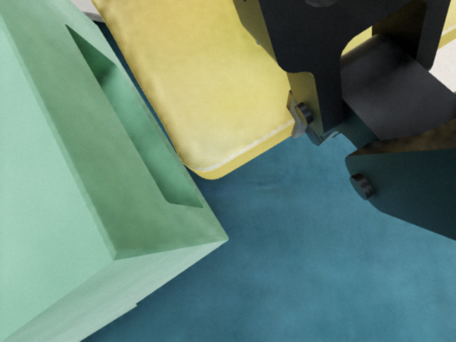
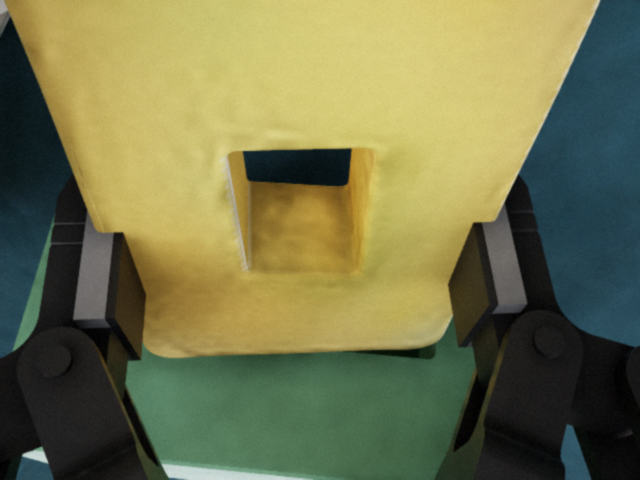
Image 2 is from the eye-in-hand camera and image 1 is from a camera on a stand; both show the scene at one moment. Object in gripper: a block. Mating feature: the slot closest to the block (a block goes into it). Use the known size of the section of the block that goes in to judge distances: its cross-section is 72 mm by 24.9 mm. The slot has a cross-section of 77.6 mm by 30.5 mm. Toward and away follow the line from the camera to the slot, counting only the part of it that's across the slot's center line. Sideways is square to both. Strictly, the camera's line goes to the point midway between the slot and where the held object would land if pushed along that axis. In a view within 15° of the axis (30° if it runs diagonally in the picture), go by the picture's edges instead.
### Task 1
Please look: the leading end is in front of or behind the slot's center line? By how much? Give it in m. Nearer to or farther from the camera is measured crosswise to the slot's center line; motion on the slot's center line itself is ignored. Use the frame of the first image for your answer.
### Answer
0.0076 m in front
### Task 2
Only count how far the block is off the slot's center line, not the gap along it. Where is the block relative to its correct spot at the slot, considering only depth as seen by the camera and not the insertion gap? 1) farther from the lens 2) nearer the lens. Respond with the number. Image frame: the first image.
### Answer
2
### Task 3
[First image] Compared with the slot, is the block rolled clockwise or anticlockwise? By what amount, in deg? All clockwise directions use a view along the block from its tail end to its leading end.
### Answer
9° anticlockwise
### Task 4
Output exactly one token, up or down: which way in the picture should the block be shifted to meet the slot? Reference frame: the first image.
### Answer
down
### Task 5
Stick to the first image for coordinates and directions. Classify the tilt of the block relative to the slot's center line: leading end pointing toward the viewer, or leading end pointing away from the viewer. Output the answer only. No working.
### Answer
toward
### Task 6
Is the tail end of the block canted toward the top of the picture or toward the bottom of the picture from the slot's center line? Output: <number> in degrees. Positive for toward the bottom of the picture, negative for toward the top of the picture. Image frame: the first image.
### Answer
+8
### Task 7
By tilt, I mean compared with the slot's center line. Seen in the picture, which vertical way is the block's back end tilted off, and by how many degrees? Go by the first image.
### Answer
Down, 8°
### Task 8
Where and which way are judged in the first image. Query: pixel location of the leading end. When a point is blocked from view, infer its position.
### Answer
(145, 93)
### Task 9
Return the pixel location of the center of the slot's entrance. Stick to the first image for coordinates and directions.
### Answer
(135, 117)
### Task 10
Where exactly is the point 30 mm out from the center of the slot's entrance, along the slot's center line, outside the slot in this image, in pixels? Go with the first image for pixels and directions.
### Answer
(201, 66)
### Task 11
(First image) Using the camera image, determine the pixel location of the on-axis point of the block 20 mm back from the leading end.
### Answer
(197, 62)
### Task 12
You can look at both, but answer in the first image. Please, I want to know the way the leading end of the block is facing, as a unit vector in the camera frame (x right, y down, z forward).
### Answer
[-0.86, 0.51, -0.02]
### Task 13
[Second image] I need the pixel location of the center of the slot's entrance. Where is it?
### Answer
(296, 293)
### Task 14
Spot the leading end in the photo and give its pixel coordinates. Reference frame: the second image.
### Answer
(294, 311)
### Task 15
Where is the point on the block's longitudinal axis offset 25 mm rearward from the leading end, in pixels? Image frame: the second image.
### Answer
(296, 259)
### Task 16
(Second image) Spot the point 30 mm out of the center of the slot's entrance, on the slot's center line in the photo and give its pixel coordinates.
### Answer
(290, 248)
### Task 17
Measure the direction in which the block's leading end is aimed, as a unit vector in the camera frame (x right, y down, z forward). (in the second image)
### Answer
[-0.05, 0.56, 0.83]
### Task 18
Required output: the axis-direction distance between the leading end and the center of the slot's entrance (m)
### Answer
0.0101
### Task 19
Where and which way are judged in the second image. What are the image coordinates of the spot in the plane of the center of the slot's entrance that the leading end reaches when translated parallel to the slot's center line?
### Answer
(296, 323)
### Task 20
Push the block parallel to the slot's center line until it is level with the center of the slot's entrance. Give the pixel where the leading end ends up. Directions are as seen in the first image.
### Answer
(122, 111)
